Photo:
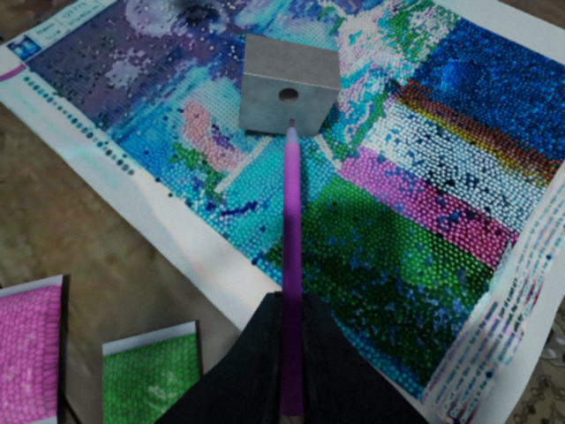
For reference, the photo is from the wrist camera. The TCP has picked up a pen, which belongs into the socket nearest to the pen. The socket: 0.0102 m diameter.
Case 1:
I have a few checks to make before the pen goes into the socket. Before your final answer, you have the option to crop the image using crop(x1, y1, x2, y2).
crop(230, 90, 350, 210)
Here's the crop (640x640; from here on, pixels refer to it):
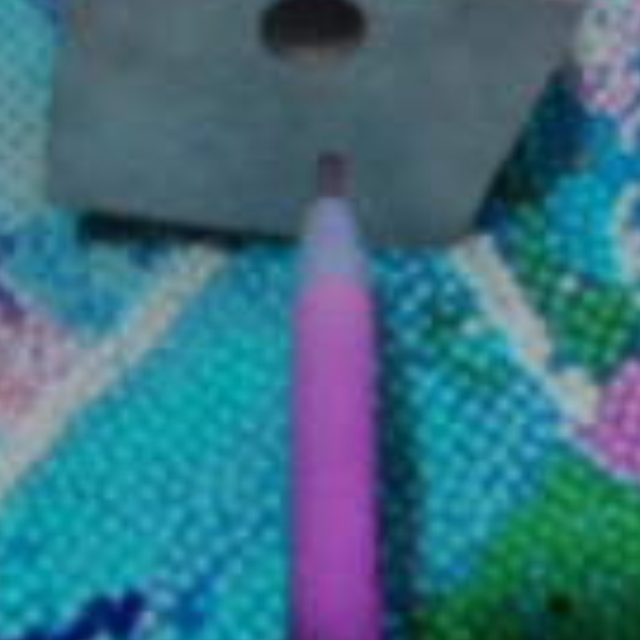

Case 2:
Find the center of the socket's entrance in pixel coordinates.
(312, 30)

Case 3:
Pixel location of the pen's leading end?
(329, 160)

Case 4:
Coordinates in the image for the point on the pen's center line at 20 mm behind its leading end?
(329, 338)

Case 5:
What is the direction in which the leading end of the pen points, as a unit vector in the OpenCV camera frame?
[0.02, -0.90, 0.43]

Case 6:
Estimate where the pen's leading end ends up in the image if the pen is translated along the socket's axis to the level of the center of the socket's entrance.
(329, 28)

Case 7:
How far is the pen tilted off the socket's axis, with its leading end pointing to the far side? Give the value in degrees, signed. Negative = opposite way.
6.0

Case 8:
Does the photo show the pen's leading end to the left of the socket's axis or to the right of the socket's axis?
Right

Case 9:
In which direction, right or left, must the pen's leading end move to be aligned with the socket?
Left

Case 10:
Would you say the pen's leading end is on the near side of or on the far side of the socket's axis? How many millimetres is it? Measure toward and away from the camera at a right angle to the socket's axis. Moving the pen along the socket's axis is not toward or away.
0.2 mm to the near side

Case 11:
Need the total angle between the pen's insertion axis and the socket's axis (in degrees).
6.0
